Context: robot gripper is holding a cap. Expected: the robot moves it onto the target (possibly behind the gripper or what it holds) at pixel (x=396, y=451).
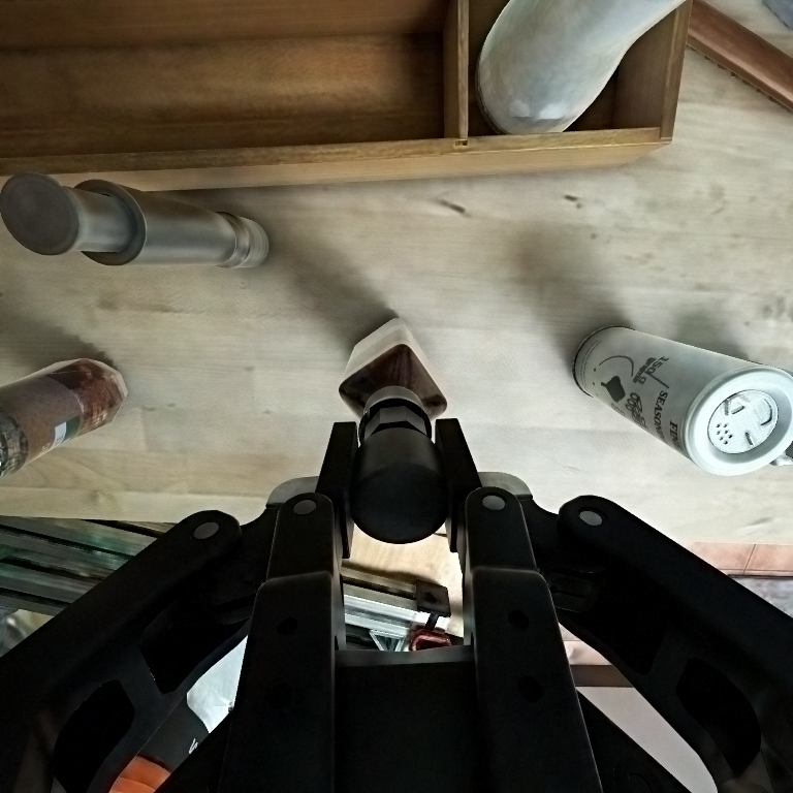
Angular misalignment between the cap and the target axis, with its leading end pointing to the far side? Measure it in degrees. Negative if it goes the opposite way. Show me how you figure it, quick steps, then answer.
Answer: If it were straight, the cap would be seen about 28° from end-on
It's seen about 36° from end-on
Its tail end leans 36 - 28 = 8° to the far side, so its leading end points to the near side
Answer: -8
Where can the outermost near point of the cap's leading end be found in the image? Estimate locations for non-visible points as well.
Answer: [396, 427]
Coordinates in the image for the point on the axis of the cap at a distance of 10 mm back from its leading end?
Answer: [398, 487]
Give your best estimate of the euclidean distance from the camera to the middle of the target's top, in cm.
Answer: 13.1 cm
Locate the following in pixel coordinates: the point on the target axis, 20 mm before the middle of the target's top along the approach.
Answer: [398, 483]
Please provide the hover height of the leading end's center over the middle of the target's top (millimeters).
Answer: 10.1
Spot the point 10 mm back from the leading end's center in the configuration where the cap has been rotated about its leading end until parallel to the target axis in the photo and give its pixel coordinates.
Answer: [398, 483]
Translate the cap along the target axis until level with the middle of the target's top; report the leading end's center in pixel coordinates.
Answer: [397, 451]
